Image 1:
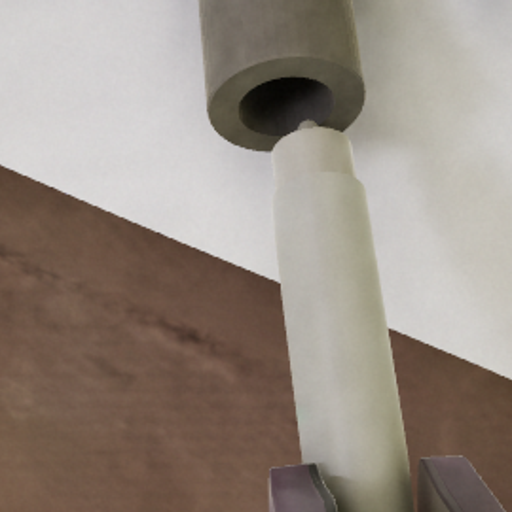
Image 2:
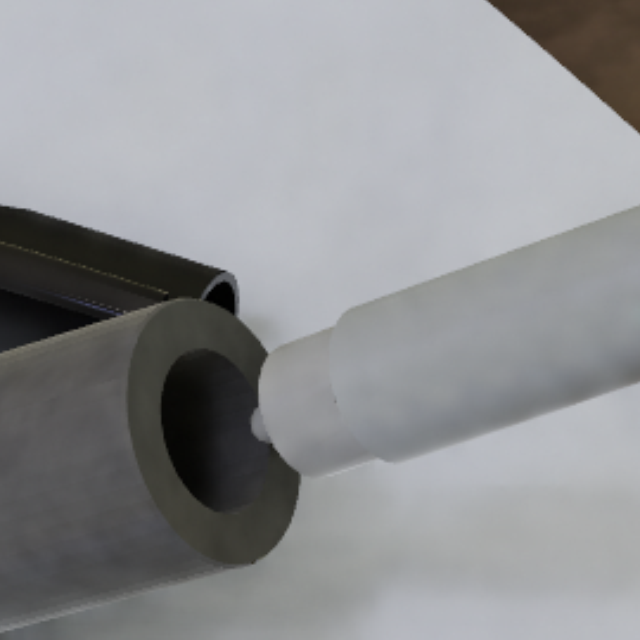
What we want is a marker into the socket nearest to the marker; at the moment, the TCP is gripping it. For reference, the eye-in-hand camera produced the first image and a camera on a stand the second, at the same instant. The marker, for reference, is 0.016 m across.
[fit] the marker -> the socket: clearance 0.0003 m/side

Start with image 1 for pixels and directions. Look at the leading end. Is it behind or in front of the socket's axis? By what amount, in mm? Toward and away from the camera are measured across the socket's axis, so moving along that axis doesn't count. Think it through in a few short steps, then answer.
Image 1: leading end at (307,122), socket at (286,107)
Image 2: leading end at (255,427), socket at (215,430)
Let g be the gap along the axis, d the offset away from image 1's camera, and s the offset to the right in image 1
s ≈ 3.3 mm
In image 1 it looks 3.0 mm out along the axis: 0.81 g + 0.59 d - 0.01 s = 3.0
In image 2 it looks 0.8 mm across the axis (down is positive): 0.84 d - 0.54 s = 0.8
Solving: g = 1.5 mm, d = 3.1 mm
Final answer: 3.1 mm behind
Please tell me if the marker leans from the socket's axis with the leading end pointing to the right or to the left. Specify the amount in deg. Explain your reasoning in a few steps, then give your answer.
Leading end at (307,122)
50 mm back along its center line: (342,381)
If it were straight, that would be at (339,386)
The difference has a component of 3.9 px to the right
At about 6.5 px/mm, that's 3.9 / 6.5 = 0.6 mm
Its back end leans asin(0.6 / 50) = 1° that way, so its leading end points to the left
Final answer: 1 deg left
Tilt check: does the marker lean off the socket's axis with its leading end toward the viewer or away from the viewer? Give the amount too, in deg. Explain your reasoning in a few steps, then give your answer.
Leading end at (307,122)
50 mm back along its center line: (342,381)
If it were straight, that would be at (339,386)
The difference has a component of 4.9 px toward the viewer
At about 2.44 px/mm, that's 4.9 / 2.44 = 2.0 mm
Its back end leans asin(2.0 / 50) = 2° that way, so its leading end points away from the viewer
Final answer: 2 deg away
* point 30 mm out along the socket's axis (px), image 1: (303,259)
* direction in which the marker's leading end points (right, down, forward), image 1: [-0.06, -0.90, 0.43]
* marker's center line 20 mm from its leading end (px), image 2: (410,374)
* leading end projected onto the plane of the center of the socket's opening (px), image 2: (243,431)
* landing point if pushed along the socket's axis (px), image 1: (306,115)
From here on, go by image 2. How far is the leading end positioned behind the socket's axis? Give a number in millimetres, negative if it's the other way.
4.4
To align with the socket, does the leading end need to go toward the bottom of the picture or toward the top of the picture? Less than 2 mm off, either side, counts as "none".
none
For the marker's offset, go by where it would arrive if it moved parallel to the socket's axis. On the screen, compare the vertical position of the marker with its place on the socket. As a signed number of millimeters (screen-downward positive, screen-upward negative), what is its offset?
+0.8 mm
